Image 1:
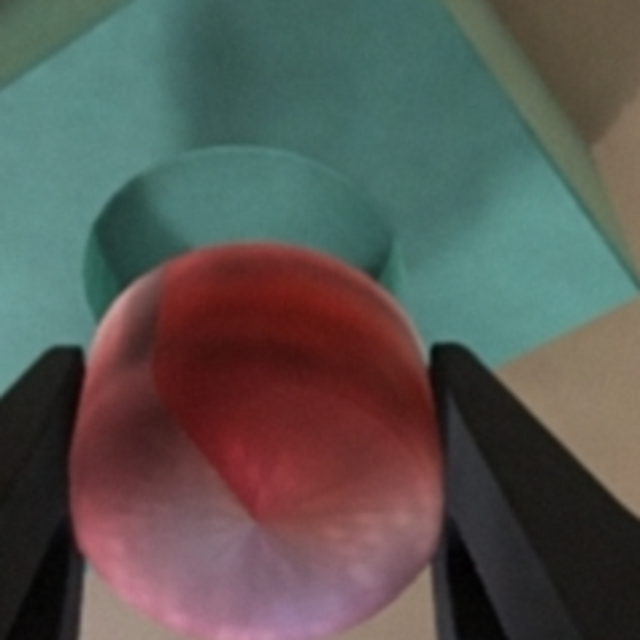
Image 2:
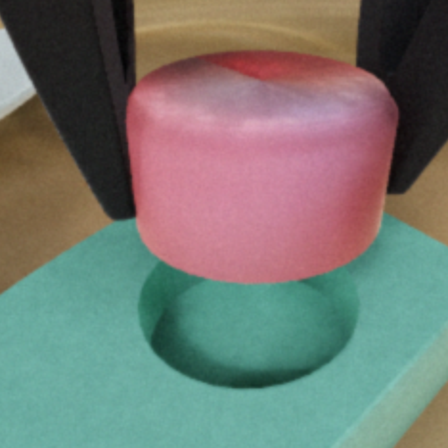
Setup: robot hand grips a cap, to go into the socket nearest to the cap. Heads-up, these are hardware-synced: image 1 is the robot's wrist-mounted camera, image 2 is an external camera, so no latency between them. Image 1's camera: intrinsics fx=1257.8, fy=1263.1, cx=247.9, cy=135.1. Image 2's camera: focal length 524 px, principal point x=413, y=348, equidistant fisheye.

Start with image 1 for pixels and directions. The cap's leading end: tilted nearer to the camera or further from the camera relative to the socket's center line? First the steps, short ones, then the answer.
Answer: If it were straight, the cap would be seen about 43° from end-on
It's seen about 39° from end-on
Its back end leans 43 - 39 = 4° nearer to the camera, so its leading end points further from the camera
Answer: Further

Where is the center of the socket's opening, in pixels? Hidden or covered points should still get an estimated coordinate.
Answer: x=243, y=283

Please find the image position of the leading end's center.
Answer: x=258, y=388

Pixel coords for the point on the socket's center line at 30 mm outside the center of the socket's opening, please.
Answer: x=237, y=504

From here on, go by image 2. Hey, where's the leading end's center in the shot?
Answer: x=258, y=205

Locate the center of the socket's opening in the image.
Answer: x=247, y=296

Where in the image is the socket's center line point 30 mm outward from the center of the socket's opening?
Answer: x=247, y=109

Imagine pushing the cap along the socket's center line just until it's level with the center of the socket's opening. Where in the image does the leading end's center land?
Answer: x=258, y=294

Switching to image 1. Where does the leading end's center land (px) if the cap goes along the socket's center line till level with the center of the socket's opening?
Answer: x=259, y=282

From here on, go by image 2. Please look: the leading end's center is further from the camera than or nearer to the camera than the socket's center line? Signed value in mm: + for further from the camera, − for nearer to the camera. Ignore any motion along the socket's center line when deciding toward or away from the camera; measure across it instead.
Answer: 0.4

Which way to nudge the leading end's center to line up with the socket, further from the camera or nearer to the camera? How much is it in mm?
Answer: Nearer, 0.4 mm

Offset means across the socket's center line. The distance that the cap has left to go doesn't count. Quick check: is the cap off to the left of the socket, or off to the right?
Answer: It's off to the right.

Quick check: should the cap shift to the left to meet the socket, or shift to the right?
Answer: It should shift to the left.
